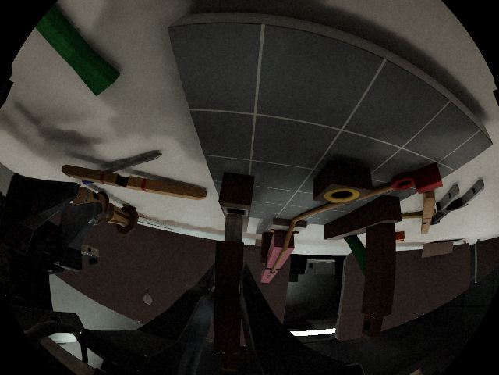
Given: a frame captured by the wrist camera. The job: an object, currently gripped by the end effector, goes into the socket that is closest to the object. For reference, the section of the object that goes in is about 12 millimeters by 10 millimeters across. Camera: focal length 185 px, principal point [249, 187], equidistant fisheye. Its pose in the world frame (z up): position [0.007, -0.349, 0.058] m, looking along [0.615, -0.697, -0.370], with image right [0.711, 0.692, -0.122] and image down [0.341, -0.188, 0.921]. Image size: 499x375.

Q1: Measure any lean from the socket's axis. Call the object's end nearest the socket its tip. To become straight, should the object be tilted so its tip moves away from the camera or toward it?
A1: It should be tilted so its tip moves away from the camera.
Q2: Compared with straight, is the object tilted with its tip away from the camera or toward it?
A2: It's tilted with its tip toward the camera.
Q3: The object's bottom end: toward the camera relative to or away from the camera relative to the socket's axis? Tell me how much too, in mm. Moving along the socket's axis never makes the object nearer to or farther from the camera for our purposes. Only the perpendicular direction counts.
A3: Hard to tell from this view: somewhere between 12.0 mm toward and 0.0 mm. A closer look or another angle would help.
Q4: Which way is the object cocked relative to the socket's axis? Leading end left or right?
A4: left
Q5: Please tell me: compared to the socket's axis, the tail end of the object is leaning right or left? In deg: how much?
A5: right, 5°
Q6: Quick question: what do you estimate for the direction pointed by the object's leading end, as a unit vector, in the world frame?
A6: [-0.10, -0.02, -0.99]
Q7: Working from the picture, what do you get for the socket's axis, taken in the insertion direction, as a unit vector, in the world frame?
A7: [0.00, 0.00, -1.00]
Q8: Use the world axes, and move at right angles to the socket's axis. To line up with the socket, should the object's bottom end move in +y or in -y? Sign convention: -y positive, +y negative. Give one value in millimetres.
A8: 3.6
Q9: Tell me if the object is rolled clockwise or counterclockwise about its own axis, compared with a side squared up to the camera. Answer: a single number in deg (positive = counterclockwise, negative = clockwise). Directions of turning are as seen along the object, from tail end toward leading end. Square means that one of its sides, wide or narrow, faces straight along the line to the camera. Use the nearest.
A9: 3
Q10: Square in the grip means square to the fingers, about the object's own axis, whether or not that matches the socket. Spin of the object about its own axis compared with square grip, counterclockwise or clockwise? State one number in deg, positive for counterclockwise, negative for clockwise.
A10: -2
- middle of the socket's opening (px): [235, 211]
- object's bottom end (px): [235, 215]
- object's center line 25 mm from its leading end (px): [232, 257]
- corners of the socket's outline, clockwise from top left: [225, 207], [244, 210], [244, 215], [227, 213]
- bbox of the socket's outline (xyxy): [225, 207, 244, 215]
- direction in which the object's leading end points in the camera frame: [0.04, -0.95, 0.32]
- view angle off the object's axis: 80°
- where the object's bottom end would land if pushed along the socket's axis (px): [235, 210]
